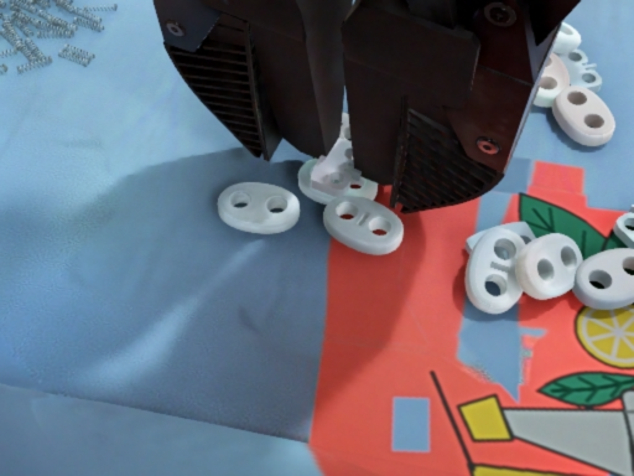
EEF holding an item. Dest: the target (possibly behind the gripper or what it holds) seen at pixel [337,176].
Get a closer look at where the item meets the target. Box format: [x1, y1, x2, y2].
[280, 100, 420, 240]
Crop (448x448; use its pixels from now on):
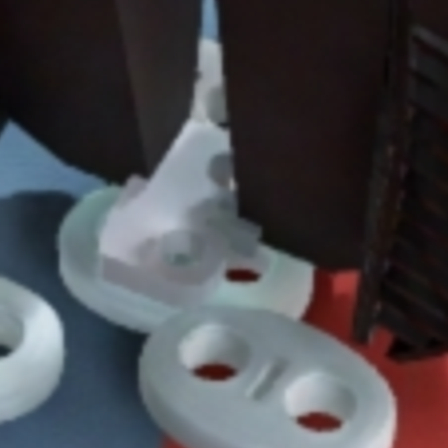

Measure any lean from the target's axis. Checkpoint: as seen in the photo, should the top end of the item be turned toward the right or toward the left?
left

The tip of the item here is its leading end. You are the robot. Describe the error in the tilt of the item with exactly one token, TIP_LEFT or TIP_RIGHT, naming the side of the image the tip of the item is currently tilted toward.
TIP_LEFT

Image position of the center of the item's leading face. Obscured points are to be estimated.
[191, 228]

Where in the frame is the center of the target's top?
[185, 243]

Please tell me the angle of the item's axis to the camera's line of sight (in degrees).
42

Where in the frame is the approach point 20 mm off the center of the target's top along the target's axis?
[189, 80]

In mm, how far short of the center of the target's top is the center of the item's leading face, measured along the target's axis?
1.9 mm

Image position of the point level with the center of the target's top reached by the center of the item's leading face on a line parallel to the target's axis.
[190, 243]
